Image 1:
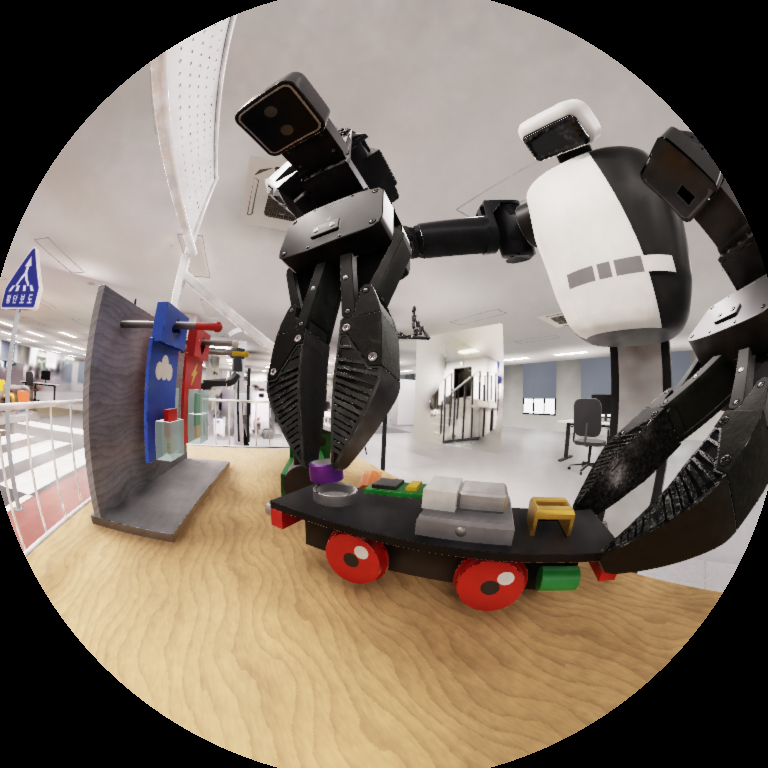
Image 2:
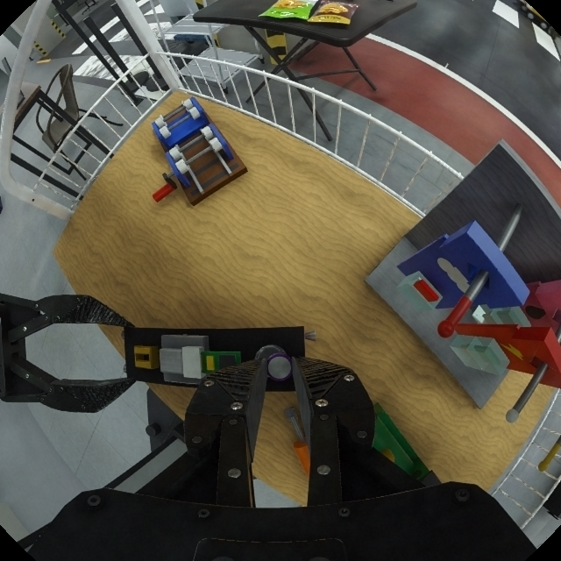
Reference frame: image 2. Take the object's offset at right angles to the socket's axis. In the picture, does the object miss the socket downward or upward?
It misses downward in the picture.
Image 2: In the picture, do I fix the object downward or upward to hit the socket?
Fix it upward in the picture.
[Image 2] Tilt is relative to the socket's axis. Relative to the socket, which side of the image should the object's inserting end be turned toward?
Right
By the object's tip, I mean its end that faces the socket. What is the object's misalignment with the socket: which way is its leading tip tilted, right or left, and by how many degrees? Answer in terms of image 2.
Left, 6.2 degrees
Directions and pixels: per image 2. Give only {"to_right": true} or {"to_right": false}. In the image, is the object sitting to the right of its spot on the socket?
{"to_right": true}
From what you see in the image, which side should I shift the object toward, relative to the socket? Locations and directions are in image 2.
The left
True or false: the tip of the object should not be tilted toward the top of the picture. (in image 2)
False
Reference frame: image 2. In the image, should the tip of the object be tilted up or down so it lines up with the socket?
up
